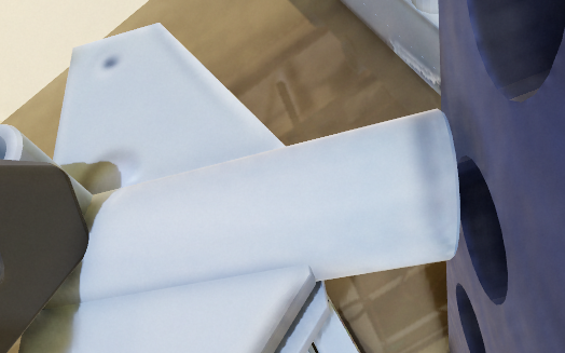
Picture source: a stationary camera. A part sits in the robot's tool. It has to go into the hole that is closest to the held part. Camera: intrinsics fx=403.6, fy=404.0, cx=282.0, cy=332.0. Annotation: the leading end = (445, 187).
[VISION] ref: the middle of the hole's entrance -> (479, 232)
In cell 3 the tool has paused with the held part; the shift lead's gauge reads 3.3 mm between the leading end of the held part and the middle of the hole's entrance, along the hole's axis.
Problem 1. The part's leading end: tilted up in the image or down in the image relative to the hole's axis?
down

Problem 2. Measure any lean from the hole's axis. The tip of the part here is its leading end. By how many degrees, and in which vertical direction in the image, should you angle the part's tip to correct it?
7° up

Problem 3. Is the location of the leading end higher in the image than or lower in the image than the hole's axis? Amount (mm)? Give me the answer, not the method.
higher, 8.5 mm
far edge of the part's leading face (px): (435, 194)
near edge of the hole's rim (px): (501, 231)
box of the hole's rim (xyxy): [456, 155, 507, 305]
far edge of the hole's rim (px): (463, 233)
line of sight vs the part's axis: 81 degrees
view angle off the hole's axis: 78 degrees
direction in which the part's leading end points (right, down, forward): [0.96, -0.13, -0.25]
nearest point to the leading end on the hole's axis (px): (458, 239)
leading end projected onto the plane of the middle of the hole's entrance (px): (466, 180)
